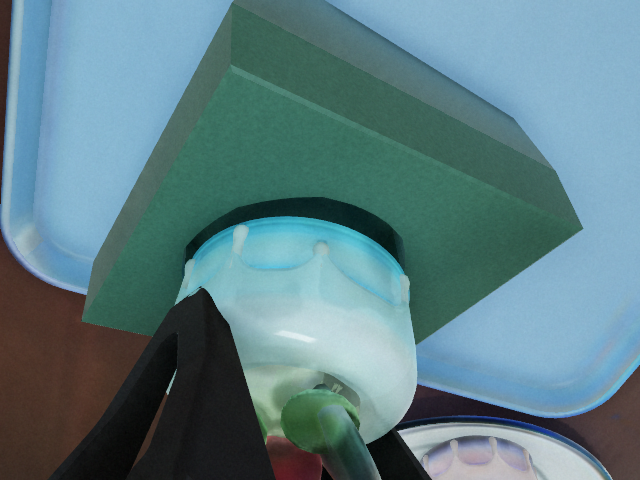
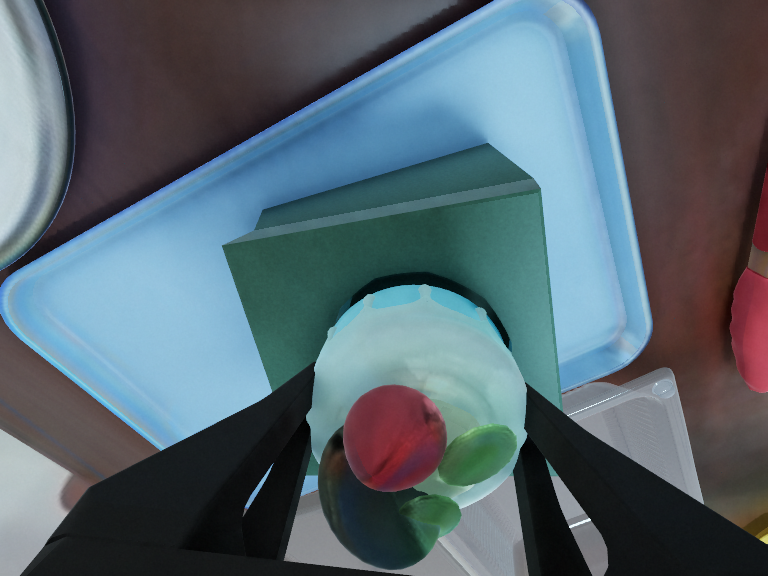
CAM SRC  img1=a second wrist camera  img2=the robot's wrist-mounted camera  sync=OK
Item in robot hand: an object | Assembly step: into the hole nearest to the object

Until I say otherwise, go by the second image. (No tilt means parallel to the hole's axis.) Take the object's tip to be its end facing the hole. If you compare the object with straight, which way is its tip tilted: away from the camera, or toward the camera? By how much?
Away from the camera, 4 degrees
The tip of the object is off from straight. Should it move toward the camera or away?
toward
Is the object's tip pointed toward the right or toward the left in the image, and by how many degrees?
Toward the left, 9°
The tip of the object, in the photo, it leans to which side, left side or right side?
left
